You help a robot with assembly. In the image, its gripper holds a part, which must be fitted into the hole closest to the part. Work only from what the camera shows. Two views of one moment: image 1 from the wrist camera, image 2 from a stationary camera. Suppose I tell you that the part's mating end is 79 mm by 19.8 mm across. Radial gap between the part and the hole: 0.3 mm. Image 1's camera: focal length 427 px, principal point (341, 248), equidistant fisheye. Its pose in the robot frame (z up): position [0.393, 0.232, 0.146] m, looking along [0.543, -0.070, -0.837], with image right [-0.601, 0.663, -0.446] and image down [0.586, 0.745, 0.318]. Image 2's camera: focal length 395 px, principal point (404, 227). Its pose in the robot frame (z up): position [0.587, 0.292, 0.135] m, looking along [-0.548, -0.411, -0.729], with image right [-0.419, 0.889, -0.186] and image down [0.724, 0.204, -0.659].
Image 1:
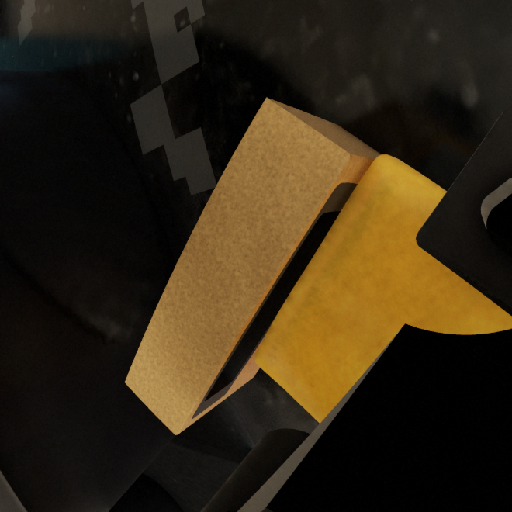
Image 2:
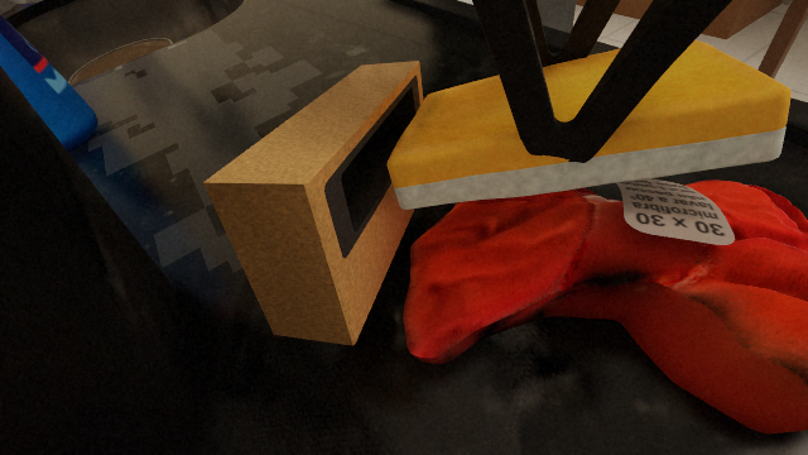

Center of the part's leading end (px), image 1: (321, 262)
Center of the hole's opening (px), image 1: (268, 313)
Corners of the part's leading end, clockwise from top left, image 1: (375, 150), (398, 162), (281, 345), (248, 357)
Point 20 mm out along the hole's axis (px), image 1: (316, 354)
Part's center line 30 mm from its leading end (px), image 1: (395, 323)
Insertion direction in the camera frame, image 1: [-0.78, -0.60, 0.19]
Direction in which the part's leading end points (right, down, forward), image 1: [-0.73, -0.58, 0.35]
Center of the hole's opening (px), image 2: (388, 148)
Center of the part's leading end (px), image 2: (414, 144)
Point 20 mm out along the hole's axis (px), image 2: (443, 147)
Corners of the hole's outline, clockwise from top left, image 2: (412, 85), (417, 132), (354, 236), (339, 174)
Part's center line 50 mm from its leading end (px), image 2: (542, 118)
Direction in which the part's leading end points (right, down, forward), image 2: [-0.93, 0.12, 0.34]
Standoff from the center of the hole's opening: 3.1 mm
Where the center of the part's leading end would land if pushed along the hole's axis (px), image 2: (406, 144)
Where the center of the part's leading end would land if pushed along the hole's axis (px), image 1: (313, 256)

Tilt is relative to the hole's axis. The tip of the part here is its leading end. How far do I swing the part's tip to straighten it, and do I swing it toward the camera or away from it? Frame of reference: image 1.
10°, toward the camera

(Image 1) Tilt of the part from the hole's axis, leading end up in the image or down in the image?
Up

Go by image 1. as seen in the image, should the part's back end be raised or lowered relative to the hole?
it should be raised.

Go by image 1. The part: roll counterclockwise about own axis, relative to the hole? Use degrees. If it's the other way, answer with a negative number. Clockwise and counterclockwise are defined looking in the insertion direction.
-1

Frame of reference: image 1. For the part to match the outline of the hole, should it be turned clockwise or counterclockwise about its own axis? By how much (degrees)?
Counterclockwise, 1 degree
